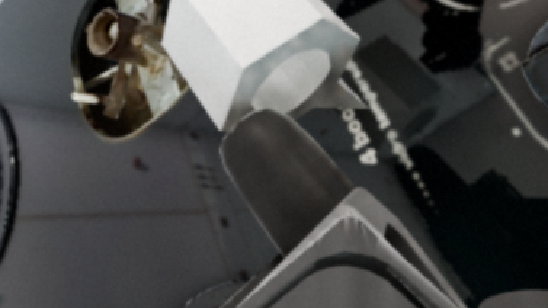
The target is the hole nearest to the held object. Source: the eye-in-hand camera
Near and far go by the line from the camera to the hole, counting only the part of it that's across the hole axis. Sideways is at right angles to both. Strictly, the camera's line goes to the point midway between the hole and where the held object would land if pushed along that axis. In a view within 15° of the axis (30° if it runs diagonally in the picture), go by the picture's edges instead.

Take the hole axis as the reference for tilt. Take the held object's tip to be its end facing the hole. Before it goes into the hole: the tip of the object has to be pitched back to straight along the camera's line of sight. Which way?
Away from the lens
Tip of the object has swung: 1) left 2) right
1
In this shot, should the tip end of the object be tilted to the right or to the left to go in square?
It should be tilted to the right.
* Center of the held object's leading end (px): (243, 124)
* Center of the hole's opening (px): (292, 84)
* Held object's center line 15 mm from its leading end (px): (274, 164)
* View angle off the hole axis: 62.4°
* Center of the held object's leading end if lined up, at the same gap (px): (299, 93)
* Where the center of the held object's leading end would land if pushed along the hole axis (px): (236, 115)
